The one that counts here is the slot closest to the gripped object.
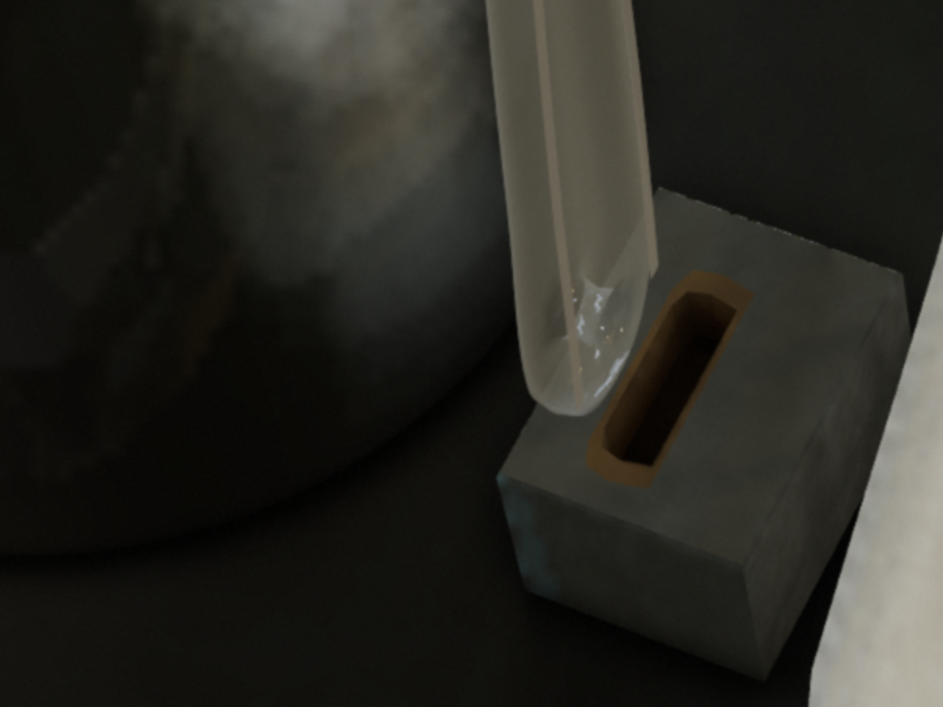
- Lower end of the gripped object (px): (596, 378)
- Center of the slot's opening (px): (666, 377)
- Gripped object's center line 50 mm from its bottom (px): (569, 97)
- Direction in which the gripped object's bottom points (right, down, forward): [0.11, 0.56, 0.82]
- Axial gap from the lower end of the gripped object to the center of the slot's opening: 21.9 mm
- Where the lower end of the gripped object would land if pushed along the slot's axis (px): (618, 477)
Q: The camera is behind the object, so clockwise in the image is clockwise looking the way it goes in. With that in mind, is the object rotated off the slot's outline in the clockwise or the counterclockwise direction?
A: It's rotated off in the counterclockwise direction.
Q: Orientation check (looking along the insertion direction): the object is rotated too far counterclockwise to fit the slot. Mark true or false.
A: True
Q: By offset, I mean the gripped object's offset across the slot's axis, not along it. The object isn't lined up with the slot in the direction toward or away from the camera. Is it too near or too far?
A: Too near
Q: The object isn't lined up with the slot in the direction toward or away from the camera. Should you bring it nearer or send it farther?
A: Farther
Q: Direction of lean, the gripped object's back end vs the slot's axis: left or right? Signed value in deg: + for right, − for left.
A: 3.8
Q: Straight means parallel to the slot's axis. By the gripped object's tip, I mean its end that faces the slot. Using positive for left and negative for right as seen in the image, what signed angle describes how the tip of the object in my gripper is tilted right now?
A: 3.8°
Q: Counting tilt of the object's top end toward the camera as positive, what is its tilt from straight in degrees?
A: -3.6°
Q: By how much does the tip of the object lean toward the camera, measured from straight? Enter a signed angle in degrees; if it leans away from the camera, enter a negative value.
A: 3.6°
